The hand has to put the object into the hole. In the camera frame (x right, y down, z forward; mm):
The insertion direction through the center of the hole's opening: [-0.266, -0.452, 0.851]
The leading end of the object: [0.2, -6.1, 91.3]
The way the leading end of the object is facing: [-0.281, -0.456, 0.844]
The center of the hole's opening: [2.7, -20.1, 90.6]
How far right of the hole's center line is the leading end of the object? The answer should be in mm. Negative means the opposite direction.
-4
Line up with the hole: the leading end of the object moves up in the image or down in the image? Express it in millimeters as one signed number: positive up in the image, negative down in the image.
13
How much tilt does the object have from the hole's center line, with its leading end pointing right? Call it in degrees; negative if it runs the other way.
-0.9
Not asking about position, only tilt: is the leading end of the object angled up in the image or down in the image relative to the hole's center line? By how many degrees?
Up, 0.4°
